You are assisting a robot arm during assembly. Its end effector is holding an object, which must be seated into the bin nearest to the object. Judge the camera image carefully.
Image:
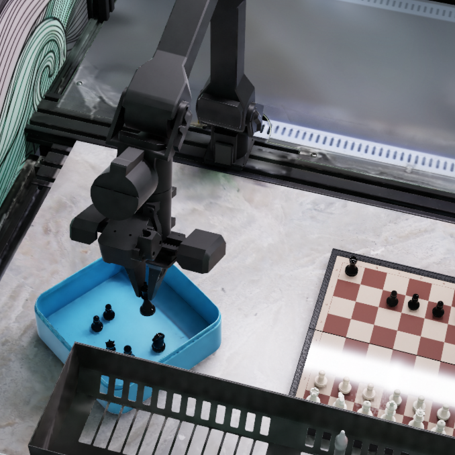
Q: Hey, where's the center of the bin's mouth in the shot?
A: [127, 307]

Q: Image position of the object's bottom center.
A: [147, 311]

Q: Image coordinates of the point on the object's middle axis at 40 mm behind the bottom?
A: [145, 287]

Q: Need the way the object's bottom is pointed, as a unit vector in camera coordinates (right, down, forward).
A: [0.03, 0.81, 0.59]

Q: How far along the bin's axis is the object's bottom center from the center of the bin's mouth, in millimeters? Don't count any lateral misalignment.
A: 11.3 mm

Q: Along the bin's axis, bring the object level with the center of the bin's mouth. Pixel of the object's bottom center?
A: [148, 316]

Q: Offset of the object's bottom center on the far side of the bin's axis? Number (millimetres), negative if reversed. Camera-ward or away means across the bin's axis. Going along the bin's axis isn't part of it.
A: -16.2

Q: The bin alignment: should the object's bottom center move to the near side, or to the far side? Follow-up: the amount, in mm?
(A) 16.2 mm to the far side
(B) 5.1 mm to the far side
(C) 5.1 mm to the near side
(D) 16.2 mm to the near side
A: A

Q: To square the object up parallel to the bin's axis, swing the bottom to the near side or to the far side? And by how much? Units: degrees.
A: far side, 12°

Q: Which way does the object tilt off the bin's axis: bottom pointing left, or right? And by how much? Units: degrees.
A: right, 2°

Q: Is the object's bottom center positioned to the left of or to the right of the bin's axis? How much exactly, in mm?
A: right, 25.3 mm

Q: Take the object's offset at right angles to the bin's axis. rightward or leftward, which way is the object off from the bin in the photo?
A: rightward
